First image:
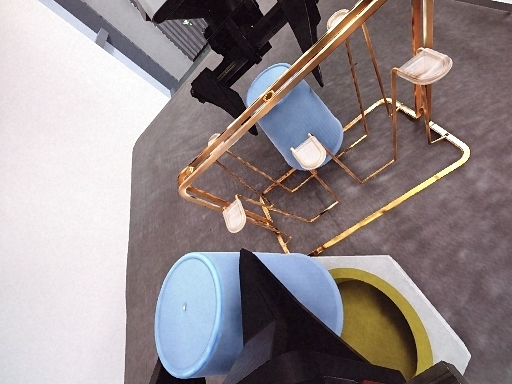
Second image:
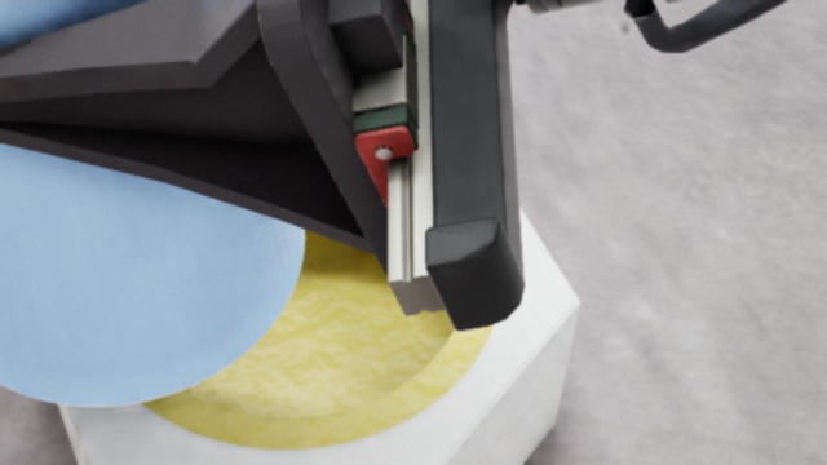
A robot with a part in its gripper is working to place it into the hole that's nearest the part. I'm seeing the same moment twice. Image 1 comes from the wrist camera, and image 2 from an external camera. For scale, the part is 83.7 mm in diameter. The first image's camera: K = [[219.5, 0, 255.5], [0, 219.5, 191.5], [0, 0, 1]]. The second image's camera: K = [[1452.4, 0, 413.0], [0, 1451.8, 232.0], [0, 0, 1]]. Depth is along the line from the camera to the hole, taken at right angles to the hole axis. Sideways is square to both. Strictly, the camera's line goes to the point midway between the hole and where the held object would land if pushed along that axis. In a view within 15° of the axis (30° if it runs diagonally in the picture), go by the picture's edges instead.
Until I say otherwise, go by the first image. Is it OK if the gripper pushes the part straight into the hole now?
No. Swing the part's rear end 3 deg closer to the camera, pivoting on its leading end. Shift the part 29 mm down in the image and 30 mm closer to the camera. Then slide it straight in.
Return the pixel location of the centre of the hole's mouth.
(351, 335)
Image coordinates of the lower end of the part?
(293, 304)
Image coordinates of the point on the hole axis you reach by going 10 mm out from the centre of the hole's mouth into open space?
(347, 336)
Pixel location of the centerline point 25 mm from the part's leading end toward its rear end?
(276, 304)
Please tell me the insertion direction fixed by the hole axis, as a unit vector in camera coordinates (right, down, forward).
[0.60, 0.35, 0.72]
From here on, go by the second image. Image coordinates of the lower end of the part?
(119, 246)
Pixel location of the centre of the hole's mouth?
(292, 269)
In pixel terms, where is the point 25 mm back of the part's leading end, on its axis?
(100, 176)
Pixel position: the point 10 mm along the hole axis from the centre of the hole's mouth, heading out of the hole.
(291, 243)
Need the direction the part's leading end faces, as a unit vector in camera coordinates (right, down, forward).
[-0.01, 0.60, 0.80]
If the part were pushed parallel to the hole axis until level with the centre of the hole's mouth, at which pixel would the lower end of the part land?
(133, 323)
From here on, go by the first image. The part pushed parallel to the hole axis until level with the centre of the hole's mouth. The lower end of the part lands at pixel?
(308, 303)
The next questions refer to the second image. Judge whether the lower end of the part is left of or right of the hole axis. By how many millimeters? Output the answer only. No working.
40 mm left
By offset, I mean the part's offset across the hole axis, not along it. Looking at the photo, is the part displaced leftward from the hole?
Yes
